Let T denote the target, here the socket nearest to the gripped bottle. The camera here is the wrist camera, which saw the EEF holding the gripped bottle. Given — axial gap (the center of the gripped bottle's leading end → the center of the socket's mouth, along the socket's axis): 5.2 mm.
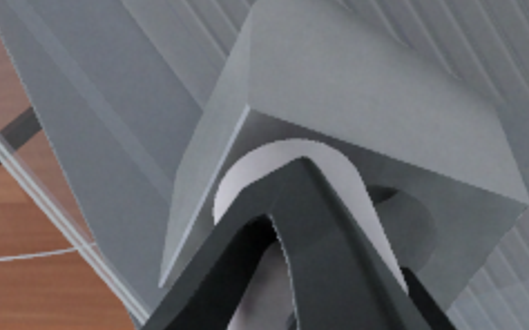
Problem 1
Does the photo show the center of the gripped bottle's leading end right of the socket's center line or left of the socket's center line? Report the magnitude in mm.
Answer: 15.3 mm left
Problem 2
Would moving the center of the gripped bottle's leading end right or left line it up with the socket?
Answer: Right
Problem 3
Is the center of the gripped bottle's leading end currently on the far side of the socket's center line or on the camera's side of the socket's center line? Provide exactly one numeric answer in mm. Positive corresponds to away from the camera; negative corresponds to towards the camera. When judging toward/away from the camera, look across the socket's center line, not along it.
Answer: -18.1
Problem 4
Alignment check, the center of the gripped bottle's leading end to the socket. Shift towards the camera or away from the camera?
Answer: Away
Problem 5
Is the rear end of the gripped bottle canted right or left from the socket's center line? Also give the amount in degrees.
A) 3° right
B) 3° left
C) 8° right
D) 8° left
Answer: C
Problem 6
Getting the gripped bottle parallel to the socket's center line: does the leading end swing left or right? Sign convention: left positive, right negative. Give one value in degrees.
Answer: -8
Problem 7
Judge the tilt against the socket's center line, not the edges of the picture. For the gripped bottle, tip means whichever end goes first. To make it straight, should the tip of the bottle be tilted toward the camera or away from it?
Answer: The tip should be tilted 6° toward the camera.
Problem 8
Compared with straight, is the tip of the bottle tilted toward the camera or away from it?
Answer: The tip is tilted 6° away from the camera.
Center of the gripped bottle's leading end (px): x=289, y=201
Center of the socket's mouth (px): x=365, y=242
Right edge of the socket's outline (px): x=437, y=235
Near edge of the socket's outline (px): x=362, y=185
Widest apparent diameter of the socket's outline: 146 px
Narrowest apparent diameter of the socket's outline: 106 px
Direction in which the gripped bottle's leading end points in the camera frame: [-0.26, -0.48, 0.84]
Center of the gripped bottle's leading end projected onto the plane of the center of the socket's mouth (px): x=289, y=185
